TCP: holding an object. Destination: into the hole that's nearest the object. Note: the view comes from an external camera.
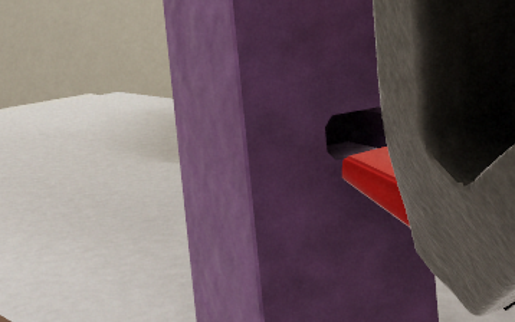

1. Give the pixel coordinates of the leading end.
(366, 160)
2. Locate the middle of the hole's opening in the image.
(359, 133)
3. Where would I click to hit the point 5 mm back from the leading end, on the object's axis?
(387, 171)
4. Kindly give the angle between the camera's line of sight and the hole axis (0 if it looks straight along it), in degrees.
35°
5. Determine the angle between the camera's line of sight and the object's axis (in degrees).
46°
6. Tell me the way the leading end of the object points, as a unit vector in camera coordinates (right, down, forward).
[-0.47, -0.24, 0.85]
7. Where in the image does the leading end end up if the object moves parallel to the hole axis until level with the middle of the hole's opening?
(325, 149)
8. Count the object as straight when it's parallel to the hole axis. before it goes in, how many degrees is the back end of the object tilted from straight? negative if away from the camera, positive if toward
-8°
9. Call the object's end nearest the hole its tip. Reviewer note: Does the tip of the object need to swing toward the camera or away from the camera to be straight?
The tip needs to swing 8° away from the camera.
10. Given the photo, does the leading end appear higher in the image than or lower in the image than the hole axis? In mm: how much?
lower, 4.2 mm
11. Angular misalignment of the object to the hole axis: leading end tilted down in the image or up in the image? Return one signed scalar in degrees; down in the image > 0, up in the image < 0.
-11
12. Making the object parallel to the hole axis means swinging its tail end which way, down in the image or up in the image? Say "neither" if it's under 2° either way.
up
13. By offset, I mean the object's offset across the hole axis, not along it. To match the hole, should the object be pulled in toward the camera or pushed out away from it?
Pushed out
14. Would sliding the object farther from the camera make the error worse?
No
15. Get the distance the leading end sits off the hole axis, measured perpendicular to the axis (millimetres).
7.4 mm
